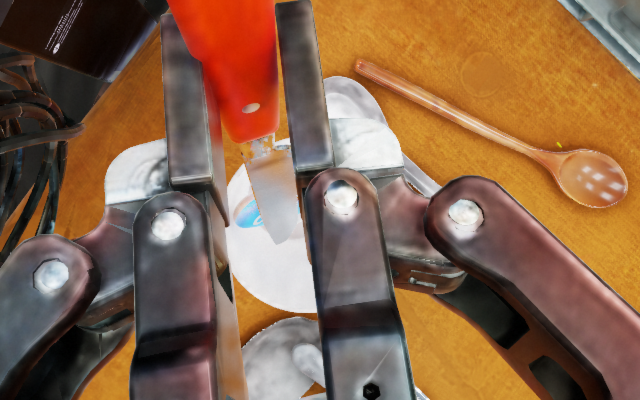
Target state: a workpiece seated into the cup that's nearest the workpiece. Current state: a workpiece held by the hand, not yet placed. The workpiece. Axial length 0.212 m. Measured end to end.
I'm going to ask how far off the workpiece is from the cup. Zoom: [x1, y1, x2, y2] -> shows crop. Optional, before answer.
[60, 30, 430, 400]
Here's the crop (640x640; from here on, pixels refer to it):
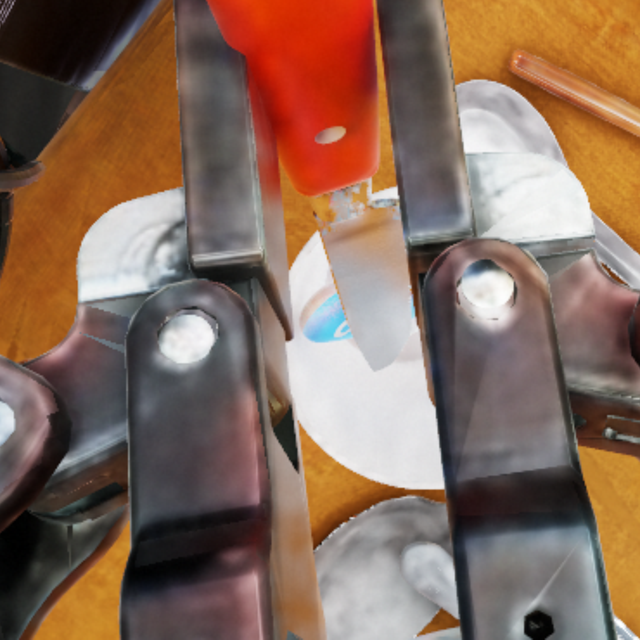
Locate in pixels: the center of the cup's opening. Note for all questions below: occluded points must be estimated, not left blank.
(430, 338)
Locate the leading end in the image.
(380, 368)
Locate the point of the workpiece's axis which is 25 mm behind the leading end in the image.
(374, 344)
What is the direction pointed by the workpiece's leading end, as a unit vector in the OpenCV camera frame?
[0.00, 0.29, 0.96]
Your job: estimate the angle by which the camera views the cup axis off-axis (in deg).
9
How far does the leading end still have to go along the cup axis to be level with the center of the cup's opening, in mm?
Hard to tell when looking along the axis: about 18 to 50 mm. A side view would help.
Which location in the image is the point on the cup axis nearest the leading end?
(440, 357)
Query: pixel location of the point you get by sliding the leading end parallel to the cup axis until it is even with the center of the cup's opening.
(377, 348)
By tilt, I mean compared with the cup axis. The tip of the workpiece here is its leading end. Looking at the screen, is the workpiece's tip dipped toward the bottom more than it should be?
Yes
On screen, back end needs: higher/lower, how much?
Lower, 23°
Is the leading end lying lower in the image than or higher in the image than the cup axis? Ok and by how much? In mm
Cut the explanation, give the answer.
2.6 mm lower
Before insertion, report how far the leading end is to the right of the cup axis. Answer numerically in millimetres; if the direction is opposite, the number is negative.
-15.1
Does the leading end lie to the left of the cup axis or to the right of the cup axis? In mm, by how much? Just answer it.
15.1 mm left
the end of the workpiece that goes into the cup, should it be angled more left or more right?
left
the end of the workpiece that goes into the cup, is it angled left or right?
right
